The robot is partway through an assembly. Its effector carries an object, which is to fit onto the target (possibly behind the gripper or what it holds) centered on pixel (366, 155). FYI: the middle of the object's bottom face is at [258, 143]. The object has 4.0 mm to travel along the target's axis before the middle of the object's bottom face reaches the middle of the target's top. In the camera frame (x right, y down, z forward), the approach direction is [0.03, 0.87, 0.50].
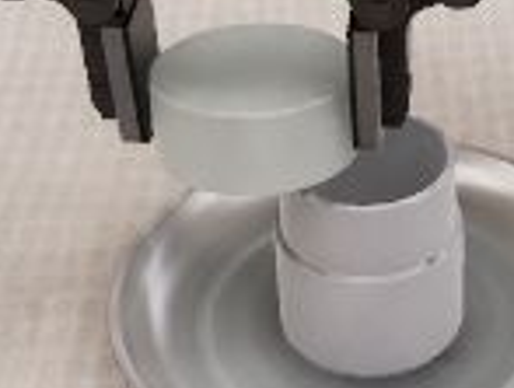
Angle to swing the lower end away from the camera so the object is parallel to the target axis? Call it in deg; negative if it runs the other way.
6
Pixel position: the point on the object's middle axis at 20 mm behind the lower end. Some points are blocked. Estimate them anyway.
[254, 72]
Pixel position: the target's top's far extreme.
[360, 105]
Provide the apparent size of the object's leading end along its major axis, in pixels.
205 px
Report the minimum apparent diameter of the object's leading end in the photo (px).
100 px
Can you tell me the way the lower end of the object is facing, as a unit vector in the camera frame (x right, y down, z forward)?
[0.02, 0.92, 0.40]
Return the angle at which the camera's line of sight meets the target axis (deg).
54°
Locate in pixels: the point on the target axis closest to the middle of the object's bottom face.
[365, 142]
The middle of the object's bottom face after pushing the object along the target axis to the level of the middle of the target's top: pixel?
[259, 156]
